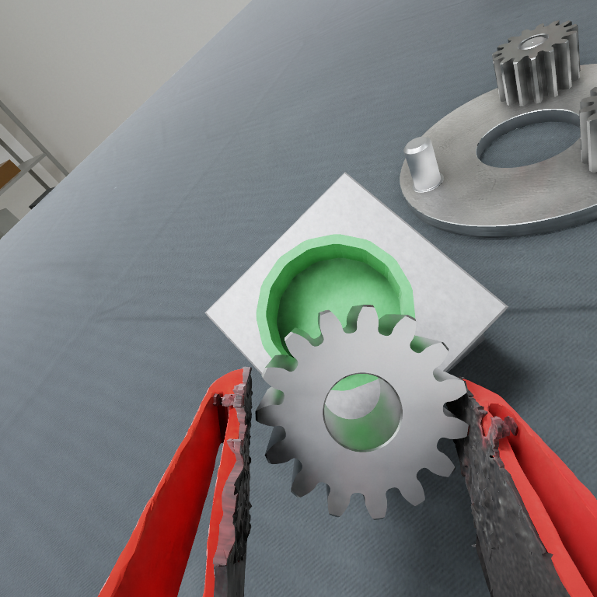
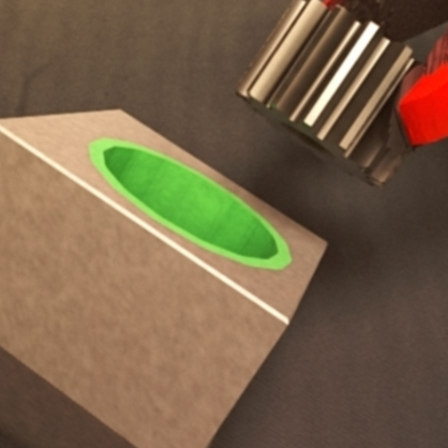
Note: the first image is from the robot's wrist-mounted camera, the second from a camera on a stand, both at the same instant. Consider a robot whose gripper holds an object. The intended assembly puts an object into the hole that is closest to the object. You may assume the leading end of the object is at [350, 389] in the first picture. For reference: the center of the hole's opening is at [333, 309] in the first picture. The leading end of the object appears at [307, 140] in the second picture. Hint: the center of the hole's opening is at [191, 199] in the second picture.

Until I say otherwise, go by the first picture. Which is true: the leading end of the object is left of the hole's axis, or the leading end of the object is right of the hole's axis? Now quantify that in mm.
6.3 mm right
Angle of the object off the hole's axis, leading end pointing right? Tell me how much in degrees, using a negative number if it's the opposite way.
-8.6
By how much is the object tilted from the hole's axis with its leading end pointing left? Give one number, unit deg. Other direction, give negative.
8.6
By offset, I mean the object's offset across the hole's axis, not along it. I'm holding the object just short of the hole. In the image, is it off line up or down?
down
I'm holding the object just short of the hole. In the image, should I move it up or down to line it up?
up
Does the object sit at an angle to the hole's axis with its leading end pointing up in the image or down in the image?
Up
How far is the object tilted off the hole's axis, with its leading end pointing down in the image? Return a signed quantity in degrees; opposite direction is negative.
-10.4
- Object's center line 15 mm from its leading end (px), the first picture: [356, 401]
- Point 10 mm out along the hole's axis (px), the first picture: [329, 303]
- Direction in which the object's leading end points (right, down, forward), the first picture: [0.03, 0.03, 1.00]
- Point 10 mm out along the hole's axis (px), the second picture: [214, 161]
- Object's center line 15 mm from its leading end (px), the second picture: [343, 87]
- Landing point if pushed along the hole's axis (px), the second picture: [260, 214]
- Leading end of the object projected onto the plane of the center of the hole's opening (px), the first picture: [355, 389]
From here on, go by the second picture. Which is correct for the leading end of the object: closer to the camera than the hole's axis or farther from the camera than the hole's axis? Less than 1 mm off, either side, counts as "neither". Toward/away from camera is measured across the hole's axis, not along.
Farther
